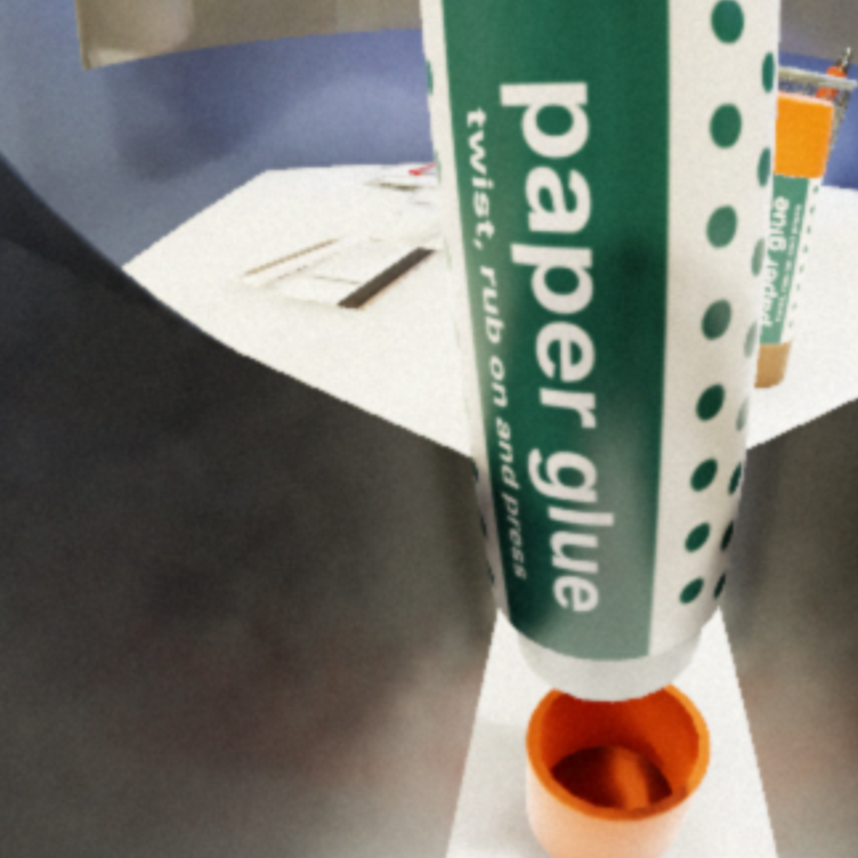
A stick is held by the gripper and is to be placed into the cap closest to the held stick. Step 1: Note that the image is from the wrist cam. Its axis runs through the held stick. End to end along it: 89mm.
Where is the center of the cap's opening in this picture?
(619, 738)
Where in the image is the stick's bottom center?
(608, 625)
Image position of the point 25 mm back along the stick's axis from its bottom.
(608, 467)
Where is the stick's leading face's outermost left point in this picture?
(518, 615)
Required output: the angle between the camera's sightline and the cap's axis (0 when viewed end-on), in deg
31.6°
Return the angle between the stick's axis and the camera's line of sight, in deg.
40.2°
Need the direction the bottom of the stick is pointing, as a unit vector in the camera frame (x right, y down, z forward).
[0.04, 0.83, 0.55]
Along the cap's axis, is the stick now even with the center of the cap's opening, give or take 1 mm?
No
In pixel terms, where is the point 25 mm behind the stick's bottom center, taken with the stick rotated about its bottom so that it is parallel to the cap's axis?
(628, 467)
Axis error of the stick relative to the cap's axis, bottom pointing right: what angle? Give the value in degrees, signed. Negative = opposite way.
4.5
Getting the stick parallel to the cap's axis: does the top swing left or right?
Right
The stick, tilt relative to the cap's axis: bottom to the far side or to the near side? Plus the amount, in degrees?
Far side, 1.0°
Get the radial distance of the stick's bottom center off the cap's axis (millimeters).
4.0 mm
